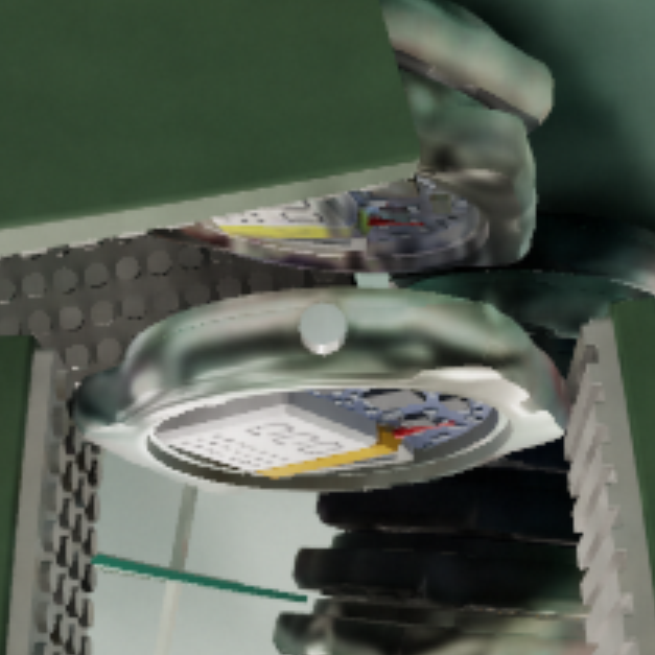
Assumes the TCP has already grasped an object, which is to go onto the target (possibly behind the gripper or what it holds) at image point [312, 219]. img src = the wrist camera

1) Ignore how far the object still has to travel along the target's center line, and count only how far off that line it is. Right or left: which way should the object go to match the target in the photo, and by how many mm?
Left, 3.6 mm
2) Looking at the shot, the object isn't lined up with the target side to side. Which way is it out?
Right
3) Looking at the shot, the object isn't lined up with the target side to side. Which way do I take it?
Left
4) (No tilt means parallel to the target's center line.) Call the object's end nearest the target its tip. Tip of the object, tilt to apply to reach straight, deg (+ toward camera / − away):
8.5°
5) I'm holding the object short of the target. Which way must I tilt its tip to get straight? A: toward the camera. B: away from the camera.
A
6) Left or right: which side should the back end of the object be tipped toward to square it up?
Left
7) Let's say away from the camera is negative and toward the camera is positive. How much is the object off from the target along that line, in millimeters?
-4.2 mm
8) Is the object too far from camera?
Yes
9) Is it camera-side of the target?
No.
